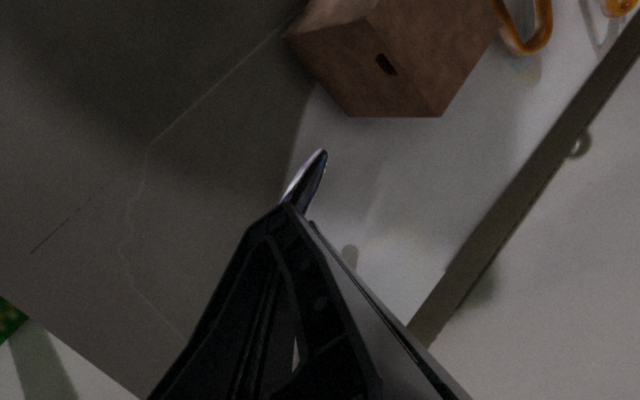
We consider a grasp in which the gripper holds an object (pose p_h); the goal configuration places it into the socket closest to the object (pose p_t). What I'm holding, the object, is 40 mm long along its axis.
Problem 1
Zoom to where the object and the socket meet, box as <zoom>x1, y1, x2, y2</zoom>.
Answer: <zoom>230, 0, 490, 260</zoom>
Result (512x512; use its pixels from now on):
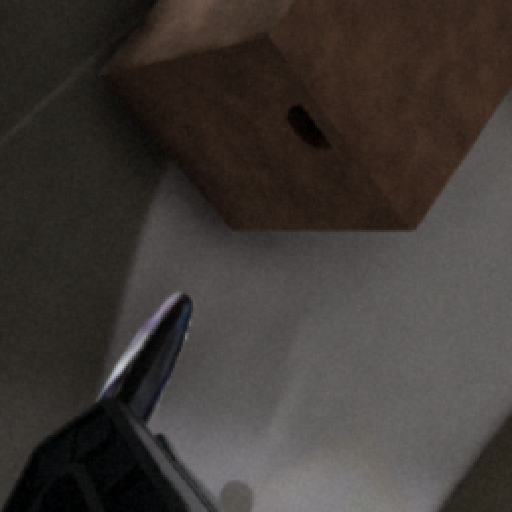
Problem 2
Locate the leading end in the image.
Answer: [180, 297]
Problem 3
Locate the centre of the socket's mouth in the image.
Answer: [306, 128]
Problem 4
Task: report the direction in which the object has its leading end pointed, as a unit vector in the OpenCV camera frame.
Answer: [0.41, -0.80, 0.43]
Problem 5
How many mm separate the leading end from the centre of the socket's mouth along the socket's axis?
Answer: 33.6 mm
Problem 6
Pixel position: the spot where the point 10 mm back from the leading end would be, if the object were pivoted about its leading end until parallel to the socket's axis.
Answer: [139, 353]
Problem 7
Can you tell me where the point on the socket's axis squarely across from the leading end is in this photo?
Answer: [179, 302]
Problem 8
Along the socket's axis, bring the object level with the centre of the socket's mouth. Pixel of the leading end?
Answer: [308, 121]
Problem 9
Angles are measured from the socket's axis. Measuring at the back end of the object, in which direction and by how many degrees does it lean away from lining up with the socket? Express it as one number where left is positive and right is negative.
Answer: -7°
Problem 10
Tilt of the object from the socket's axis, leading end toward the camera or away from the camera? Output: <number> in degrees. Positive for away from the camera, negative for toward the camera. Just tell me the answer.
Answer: 11
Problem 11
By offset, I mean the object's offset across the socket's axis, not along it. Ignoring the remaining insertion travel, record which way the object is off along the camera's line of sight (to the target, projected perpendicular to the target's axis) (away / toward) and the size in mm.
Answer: Toward, 1.9 mm
